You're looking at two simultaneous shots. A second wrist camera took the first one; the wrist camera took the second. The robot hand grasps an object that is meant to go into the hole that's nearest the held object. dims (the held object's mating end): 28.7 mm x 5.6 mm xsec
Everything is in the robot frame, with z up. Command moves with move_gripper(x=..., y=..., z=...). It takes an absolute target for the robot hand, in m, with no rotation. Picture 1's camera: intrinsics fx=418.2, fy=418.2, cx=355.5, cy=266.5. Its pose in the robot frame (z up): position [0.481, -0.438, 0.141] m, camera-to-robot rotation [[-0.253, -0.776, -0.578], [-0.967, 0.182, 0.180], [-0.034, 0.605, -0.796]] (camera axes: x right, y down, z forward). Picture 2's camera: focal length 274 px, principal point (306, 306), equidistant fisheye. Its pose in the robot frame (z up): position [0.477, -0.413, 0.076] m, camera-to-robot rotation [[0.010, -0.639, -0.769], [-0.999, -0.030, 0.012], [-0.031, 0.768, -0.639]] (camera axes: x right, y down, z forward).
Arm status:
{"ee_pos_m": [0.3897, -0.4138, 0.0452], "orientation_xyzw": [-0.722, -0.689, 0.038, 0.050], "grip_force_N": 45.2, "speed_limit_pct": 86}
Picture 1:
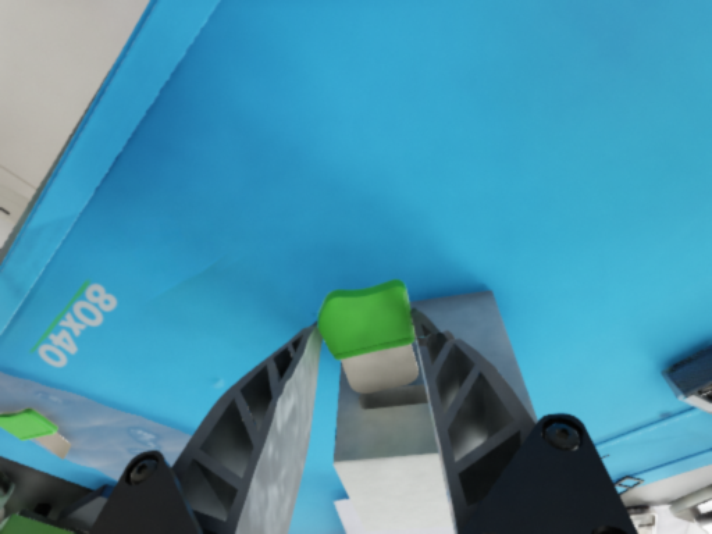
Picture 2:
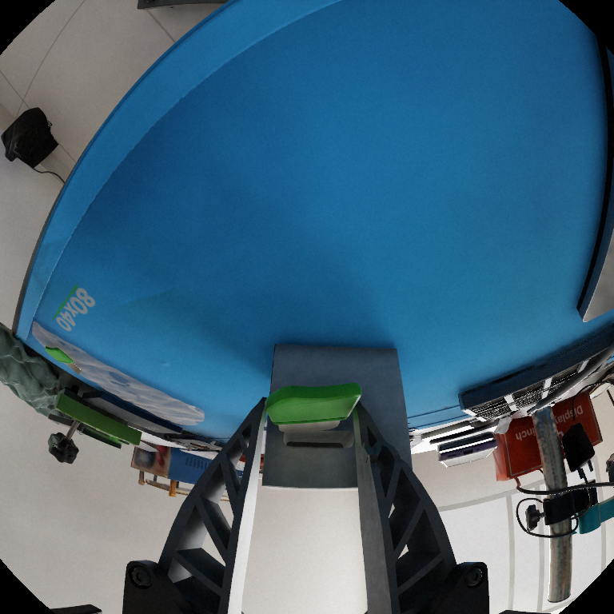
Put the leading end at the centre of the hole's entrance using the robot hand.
move_gripper(x=0.3890, y=-0.4185, z=0.0485)
